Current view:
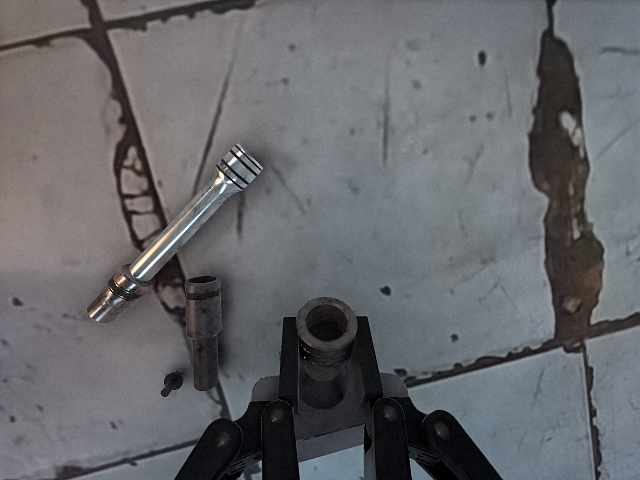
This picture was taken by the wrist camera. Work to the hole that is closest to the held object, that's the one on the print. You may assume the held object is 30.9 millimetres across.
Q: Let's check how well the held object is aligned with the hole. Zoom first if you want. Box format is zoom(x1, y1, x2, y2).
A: zoom(240, 300, 380, 440)
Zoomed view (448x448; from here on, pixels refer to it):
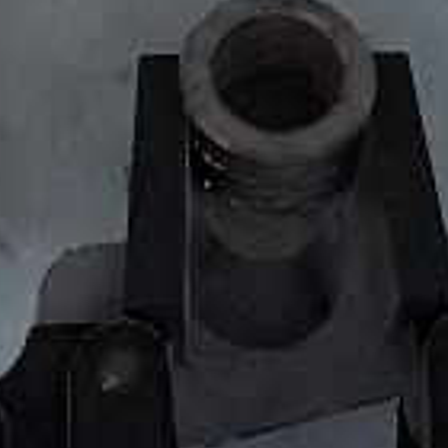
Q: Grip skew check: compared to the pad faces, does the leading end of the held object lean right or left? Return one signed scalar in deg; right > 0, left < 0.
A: 0
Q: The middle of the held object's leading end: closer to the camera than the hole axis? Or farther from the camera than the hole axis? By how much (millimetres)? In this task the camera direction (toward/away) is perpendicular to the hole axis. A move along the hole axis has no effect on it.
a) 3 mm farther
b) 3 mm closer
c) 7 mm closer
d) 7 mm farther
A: d
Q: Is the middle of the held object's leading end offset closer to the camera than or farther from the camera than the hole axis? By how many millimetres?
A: Farther, 7 mm
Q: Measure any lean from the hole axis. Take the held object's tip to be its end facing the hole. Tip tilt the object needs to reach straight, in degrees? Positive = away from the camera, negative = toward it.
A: -3°
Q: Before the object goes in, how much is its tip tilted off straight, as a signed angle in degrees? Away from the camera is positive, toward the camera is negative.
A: +3°
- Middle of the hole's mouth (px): (260,253)
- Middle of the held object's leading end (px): (265,197)
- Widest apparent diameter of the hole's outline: 178 px
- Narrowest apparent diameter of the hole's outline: 170 px
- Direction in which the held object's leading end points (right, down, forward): [-0.04, 0.79, 0.62]
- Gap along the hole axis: 6 mm
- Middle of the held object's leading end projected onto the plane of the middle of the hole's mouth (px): (263,214)
